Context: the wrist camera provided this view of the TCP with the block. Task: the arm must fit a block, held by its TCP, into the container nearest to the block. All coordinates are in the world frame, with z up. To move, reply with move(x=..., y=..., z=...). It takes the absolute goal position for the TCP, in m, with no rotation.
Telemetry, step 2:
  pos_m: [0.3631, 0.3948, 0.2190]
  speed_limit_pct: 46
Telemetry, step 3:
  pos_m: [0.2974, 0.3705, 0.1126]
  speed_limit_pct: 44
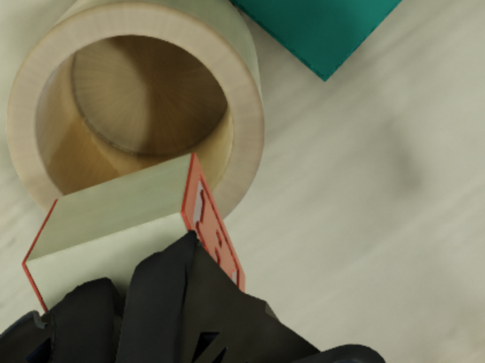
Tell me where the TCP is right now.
[0.2974, 0.3705, 0.1126]
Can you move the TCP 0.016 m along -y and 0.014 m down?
move(x=0.2974, y=0.3545, z=0.0986)
